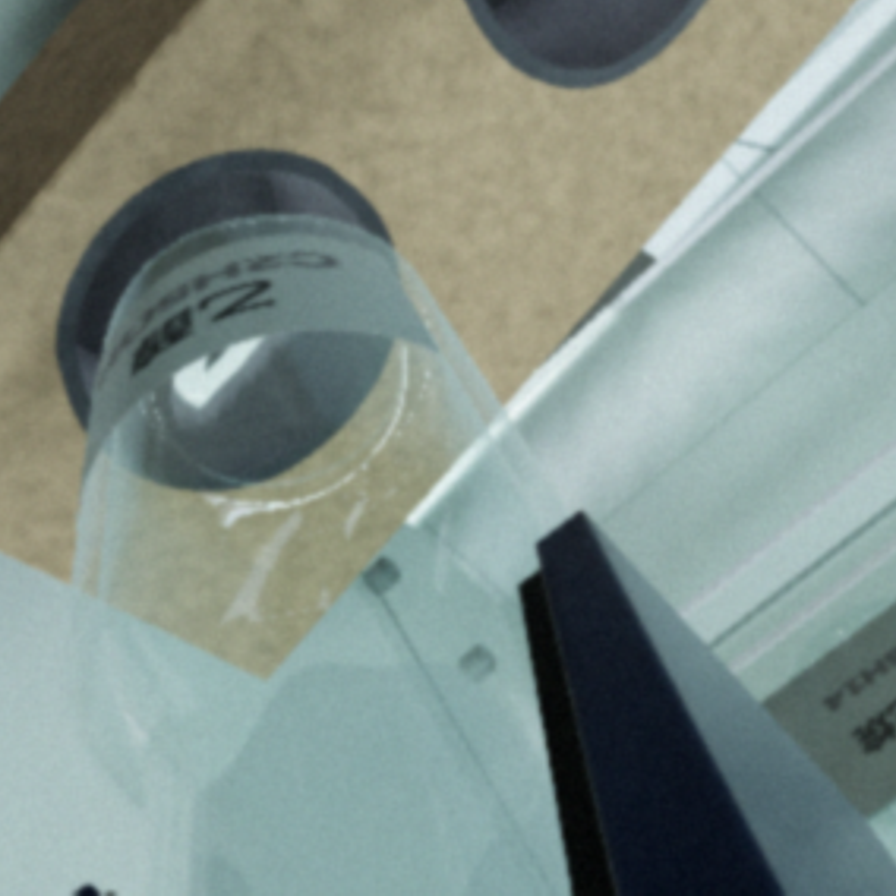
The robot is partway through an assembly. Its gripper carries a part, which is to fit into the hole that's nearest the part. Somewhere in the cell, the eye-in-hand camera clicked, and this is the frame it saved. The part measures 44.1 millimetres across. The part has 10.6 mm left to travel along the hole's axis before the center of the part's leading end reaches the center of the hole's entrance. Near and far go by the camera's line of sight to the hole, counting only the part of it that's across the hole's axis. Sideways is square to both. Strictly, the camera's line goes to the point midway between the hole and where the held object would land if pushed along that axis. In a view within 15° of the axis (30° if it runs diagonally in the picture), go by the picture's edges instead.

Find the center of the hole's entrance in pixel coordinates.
[241, 332]
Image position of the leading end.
[273, 370]
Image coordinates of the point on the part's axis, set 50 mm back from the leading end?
[337, 651]
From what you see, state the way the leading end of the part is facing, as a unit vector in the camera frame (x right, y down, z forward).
[-0.10, -0.43, 0.90]
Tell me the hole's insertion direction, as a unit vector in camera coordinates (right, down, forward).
[-0.39, -0.39, 0.83]
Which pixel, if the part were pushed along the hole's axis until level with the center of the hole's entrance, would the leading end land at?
[242, 337]
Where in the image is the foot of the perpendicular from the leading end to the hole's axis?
[271, 365]
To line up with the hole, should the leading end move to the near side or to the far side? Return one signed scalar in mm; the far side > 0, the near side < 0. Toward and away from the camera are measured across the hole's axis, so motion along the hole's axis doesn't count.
-0.7
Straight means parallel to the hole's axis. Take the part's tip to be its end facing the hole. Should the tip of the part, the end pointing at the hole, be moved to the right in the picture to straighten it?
No
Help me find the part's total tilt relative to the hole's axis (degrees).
17.4 deg
